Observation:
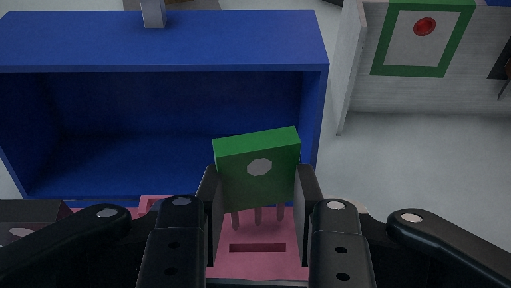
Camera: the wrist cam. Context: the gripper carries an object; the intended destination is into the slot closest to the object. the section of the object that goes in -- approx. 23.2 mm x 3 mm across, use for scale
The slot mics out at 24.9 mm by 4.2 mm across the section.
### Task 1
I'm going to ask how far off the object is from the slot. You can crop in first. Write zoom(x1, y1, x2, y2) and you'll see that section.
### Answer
zoom(170, 108, 350, 288)
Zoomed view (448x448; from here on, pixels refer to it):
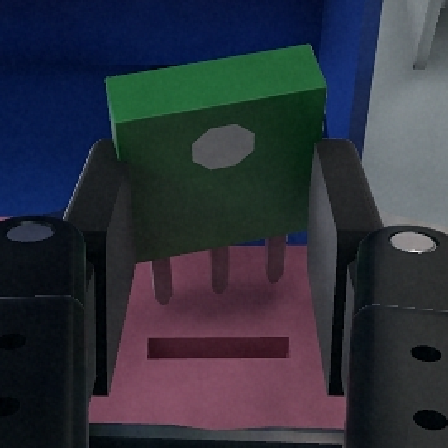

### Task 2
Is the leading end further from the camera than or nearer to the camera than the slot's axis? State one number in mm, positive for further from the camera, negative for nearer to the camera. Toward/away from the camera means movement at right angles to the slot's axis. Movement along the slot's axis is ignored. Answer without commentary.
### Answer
10

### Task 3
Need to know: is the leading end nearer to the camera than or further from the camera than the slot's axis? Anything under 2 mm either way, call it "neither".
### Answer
further

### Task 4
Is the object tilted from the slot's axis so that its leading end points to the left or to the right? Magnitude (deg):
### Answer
right, 1 deg

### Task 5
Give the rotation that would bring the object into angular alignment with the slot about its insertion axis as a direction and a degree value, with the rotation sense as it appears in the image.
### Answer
clockwise 12 deg

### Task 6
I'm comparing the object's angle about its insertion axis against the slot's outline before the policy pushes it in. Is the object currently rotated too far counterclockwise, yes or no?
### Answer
Yes.

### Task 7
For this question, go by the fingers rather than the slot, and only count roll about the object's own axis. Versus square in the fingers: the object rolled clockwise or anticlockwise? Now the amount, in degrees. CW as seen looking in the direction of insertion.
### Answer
anticlockwise, 14 deg

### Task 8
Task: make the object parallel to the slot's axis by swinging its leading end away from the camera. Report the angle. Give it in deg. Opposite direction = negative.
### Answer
3

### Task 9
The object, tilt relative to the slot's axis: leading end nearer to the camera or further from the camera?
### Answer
nearer
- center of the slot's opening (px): [218, 348]
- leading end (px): [219, 291]
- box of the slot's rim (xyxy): [147, 336, 289, 359]
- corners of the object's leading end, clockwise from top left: [158, 298], [276, 275], [279, 284], [160, 307]
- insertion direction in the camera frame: [0.00, 0.64, 0.77]
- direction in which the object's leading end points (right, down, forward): [0.01, 0.69, 0.73]
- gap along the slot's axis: 3 mm
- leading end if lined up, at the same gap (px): [218, 341]
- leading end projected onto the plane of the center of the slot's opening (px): [219, 298]
